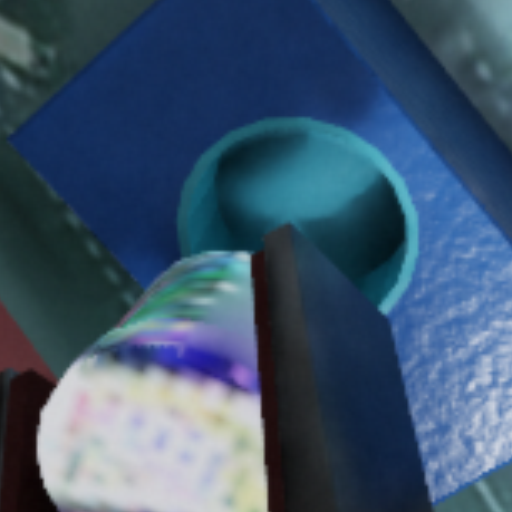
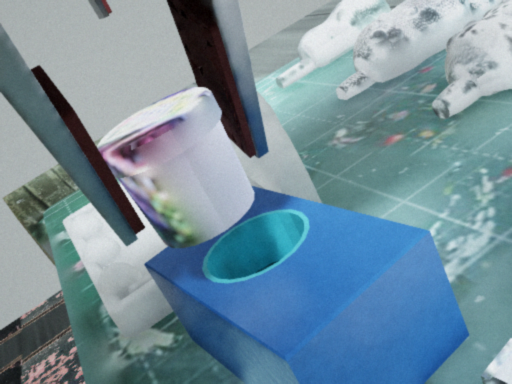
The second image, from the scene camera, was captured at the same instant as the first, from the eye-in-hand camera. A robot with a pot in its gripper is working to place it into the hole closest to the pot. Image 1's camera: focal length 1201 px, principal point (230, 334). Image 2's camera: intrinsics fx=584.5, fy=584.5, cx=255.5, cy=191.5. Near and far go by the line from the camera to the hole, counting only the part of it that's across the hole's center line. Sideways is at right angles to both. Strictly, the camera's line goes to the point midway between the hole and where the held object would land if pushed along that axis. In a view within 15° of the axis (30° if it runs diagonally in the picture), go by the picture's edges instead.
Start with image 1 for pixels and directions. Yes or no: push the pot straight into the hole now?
No. Shift the pot 1.1 mm right and 9.9 mm closer to the camera. Then slide it straight in.
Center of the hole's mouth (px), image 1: (295, 235)
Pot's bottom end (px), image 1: (236, 346)
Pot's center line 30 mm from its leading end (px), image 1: (175, 473)
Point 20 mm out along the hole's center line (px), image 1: (268, 296)
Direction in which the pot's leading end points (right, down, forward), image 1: [0.23, -0.47, 0.85]
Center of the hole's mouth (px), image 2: (254, 243)
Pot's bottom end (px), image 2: (208, 215)
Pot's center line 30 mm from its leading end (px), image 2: (153, 121)
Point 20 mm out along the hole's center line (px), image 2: (225, 188)
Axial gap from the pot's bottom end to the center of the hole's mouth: 17.9 mm
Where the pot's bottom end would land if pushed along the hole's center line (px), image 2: (236, 265)
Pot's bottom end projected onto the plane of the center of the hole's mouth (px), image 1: (262, 289)

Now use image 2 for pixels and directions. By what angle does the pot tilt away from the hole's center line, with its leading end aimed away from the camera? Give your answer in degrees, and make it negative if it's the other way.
0

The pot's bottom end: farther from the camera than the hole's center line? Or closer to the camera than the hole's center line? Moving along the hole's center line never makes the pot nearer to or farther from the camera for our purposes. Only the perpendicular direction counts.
Closer
